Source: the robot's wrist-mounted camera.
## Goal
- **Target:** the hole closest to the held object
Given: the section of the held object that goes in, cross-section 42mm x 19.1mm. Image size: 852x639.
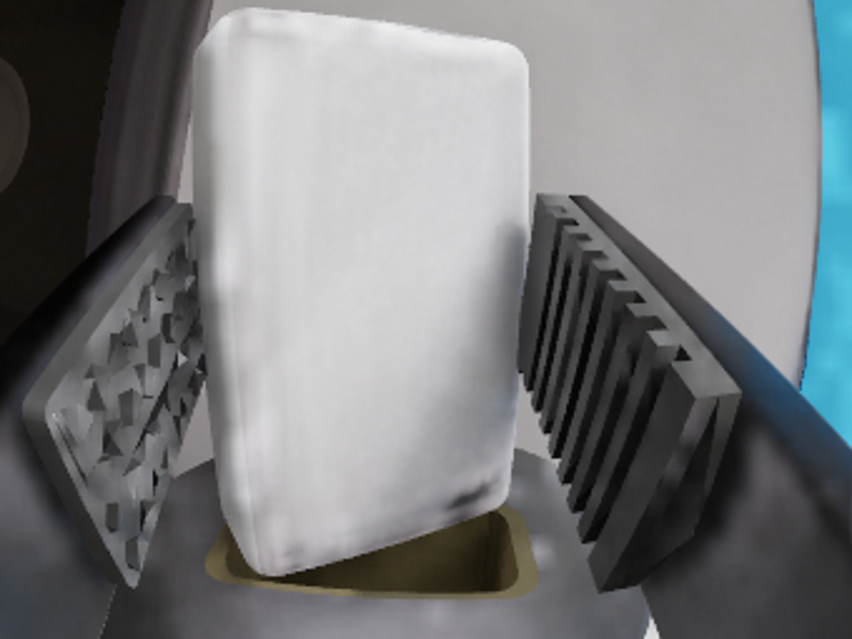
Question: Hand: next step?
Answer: Turn the held object 33° clockwise, as seen from its tail end. Then slide it straight in.

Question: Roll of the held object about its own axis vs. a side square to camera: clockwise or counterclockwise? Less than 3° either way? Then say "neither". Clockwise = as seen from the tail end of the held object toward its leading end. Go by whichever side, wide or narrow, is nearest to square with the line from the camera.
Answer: counterclockwise

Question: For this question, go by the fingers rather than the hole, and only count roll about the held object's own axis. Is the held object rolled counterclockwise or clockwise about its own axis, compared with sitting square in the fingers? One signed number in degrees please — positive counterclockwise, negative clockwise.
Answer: 26
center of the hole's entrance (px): [372, 545]
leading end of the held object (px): [370, 521]
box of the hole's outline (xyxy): [215, 499, 522, 591]
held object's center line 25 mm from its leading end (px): [369, 372]
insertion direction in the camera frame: [0.02, 0.99, 0.15]
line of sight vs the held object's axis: 53°

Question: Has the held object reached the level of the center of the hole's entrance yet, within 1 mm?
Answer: no
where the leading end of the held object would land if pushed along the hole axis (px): [371, 548]
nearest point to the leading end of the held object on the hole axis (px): [371, 519]
